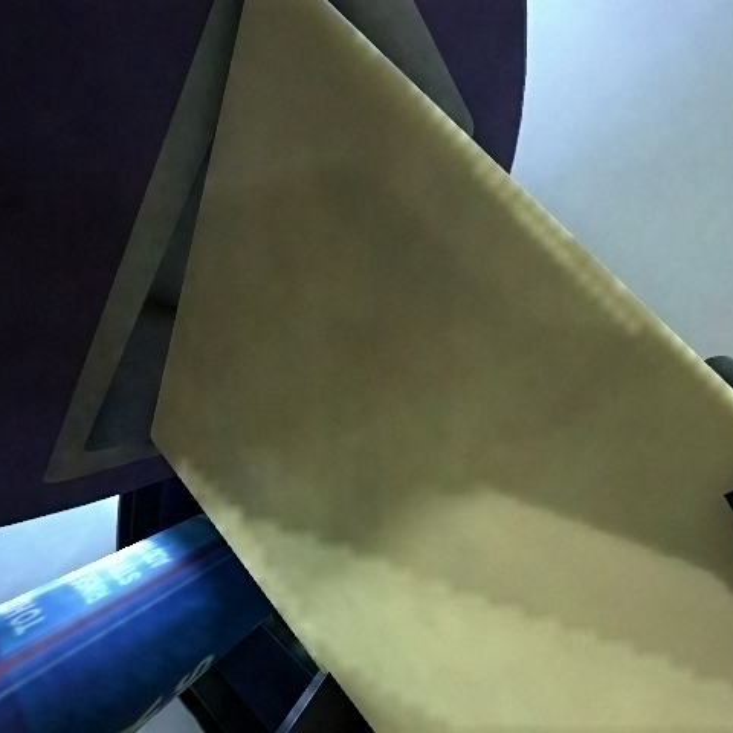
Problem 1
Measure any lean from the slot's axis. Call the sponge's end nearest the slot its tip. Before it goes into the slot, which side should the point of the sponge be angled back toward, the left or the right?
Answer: It should be angled back toward the right.

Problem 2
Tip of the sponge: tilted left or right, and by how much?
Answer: Left by 3°

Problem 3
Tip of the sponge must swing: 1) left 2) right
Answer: 2

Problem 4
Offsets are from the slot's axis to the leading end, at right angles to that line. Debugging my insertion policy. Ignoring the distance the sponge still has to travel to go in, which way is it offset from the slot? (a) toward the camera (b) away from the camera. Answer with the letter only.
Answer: a

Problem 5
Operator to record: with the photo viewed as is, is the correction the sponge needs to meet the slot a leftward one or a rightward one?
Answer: Leftward

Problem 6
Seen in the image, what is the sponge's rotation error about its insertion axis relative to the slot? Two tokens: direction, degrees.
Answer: anticlockwise 8

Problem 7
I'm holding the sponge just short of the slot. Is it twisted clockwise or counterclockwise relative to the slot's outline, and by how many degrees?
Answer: Counterclockwise, 8 degrees.

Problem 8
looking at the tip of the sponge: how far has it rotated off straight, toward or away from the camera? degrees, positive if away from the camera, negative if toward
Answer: -2°

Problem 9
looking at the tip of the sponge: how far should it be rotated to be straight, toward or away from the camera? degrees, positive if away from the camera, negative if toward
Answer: +2°
